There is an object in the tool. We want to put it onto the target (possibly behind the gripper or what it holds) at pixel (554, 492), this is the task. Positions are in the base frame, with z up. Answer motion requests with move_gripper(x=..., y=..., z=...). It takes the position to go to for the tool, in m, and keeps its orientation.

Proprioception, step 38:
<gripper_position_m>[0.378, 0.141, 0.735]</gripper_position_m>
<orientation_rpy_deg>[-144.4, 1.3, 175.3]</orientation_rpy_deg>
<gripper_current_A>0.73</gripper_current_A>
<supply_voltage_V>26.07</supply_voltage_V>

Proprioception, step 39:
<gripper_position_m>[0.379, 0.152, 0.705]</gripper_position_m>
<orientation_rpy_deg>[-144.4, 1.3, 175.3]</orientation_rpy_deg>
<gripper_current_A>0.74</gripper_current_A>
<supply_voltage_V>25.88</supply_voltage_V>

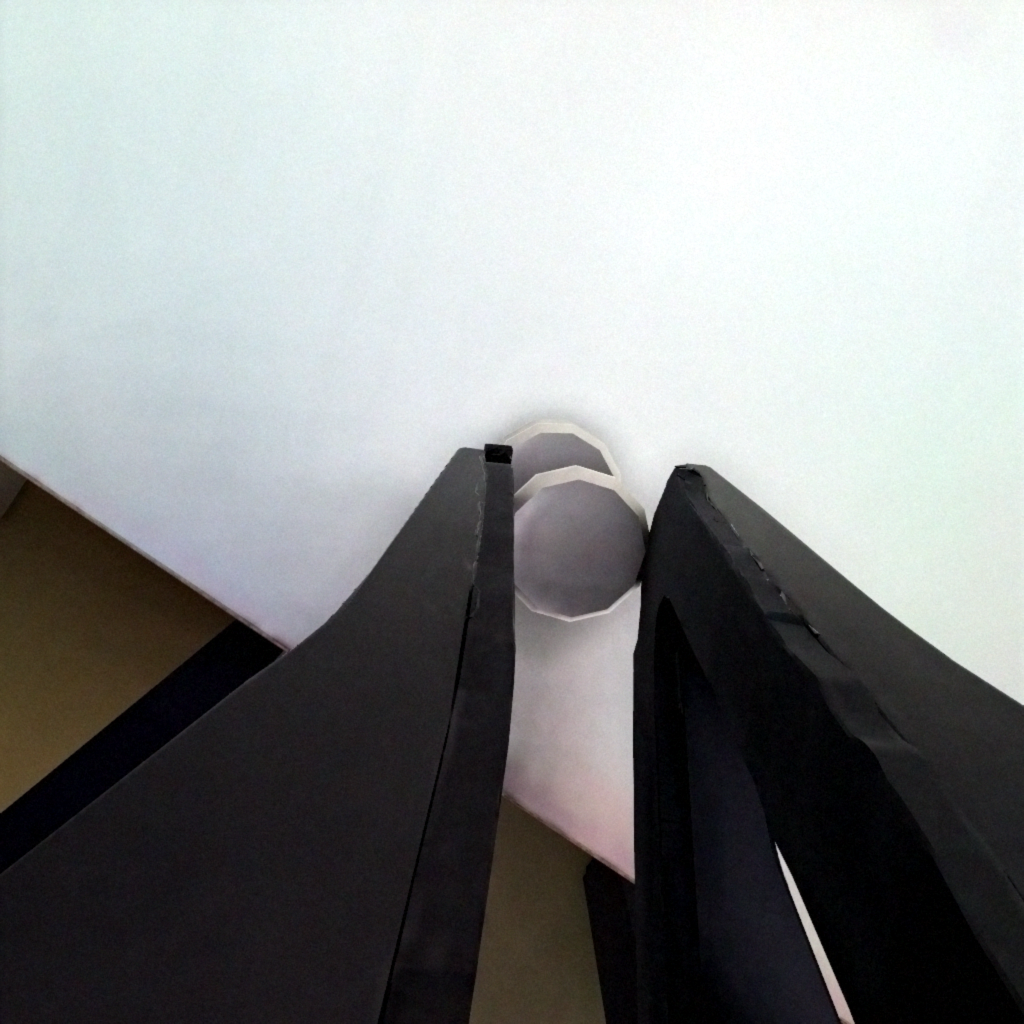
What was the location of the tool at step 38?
[0.378, 0.141, 0.735]
